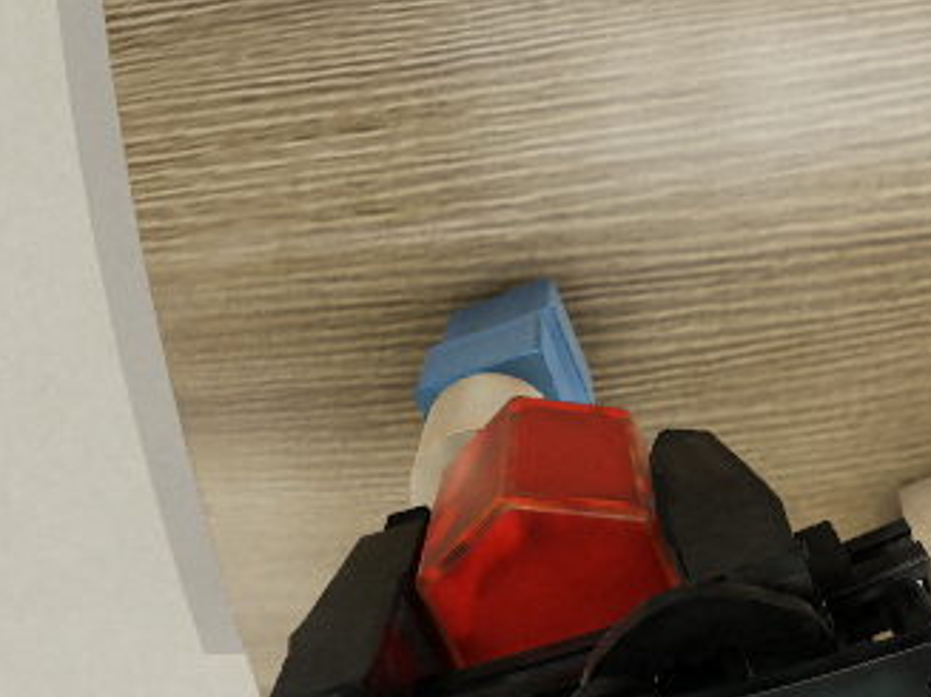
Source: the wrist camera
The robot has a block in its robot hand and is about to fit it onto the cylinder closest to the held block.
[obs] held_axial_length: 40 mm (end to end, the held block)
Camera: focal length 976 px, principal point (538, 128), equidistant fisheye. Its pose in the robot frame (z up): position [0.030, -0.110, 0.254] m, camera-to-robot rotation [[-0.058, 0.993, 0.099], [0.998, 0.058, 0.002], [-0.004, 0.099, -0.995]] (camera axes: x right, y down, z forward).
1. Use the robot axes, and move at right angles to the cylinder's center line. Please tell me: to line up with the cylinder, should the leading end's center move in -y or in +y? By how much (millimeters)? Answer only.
-y, 12 mm

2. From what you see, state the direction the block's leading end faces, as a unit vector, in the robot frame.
[-0.01, 0.00, -1.00]

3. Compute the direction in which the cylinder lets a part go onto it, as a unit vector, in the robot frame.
[0.00, 0.00, -1.00]

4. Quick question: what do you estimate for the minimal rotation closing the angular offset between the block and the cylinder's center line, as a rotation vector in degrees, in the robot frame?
[0, 0, 0]

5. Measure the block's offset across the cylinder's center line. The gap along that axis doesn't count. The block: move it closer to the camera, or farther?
Farther

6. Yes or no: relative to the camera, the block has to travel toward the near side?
No

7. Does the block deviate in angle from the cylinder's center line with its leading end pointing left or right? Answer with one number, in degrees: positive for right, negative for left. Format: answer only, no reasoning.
0.2
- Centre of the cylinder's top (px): (484, 497)
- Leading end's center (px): (552, 486)
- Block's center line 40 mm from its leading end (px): (554, 605)
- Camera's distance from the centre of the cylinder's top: 18.7 cm
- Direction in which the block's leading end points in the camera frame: [0.01, -0.11, 0.99]
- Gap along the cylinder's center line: 1 mm
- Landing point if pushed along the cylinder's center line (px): (552, 484)
